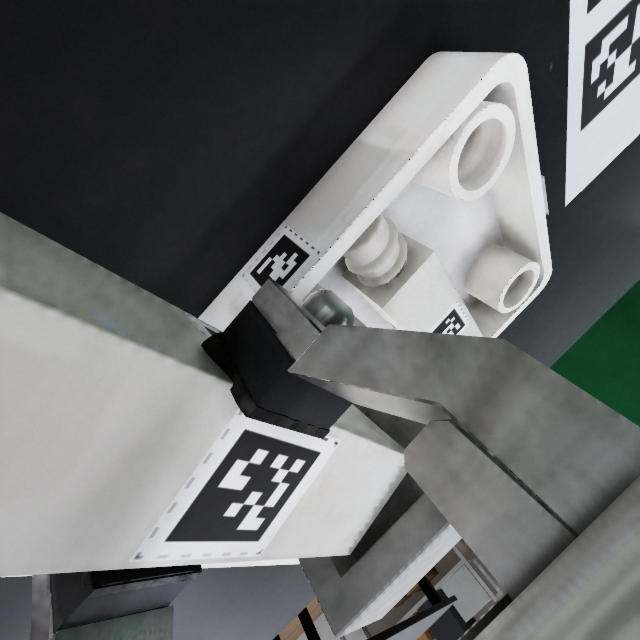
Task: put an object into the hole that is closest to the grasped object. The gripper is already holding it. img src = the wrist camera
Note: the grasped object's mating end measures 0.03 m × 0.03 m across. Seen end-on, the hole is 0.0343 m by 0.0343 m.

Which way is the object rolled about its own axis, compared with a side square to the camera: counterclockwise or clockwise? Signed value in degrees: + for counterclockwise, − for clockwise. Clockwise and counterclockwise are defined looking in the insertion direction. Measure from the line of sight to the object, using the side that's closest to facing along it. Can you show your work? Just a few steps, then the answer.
Across its leading end, its midline runs from x=316, y=510 to x=376, y=424
Square to the camera, that would run from x=334, y=525 to x=357, y=415
So it's rolled about 27° clockwise
So: -27
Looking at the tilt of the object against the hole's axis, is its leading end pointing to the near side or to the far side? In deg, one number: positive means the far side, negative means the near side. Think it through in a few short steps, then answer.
If it were straight, the object would be seen about 30° from end-on
It's seen about 32° from end-on
Its back end leans 32 - 30 = 2° to the far side, so its leading end points to the near side
So: -2
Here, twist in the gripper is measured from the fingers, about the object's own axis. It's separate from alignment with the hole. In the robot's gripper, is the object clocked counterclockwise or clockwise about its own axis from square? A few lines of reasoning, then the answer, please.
Across its leading end, its midline runs from x=316, y=510 to x=376, y=424
Square in the fingers, that would run from x=312, y=504 to x=381, y=429
So it's rolled about 8° counterclockwise
So: counterclockwise
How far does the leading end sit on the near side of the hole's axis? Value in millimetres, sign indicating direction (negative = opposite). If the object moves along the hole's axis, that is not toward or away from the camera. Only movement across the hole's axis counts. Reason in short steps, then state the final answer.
Leading end at x=346, y=467, hole at x=348, y=477
Gap along the axis ≈ 3.0 mm
Pushed straight in, it lands at x=351, y=468
Its miss has a component of 1.9 px to the near side
Scale that way ≈ 3.02 px/mm
Offset = 1.9 / 3.02 = 0.6 mm
So: 0.6
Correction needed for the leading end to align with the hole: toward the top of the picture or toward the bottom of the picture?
down
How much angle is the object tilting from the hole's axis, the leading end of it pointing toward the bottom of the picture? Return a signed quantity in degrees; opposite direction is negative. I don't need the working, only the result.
1
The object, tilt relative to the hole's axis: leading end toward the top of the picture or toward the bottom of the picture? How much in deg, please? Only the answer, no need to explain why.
down, 1°
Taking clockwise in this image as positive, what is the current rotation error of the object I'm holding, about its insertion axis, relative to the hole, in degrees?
-9°
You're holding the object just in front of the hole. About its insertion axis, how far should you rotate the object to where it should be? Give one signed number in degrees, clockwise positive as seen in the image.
+9°
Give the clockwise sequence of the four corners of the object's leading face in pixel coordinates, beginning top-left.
x=343, y=396, x=416, y=459, x=349, y=556, x=288, y=474
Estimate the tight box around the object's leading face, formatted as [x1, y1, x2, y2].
[288, 396, 416, 556]
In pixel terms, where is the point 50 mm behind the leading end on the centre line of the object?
x=210, y=430
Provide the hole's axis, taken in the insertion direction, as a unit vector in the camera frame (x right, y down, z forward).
[0.55, 0.42, 0.73]
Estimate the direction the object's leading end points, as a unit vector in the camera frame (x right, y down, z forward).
[0.57, 0.43, 0.70]
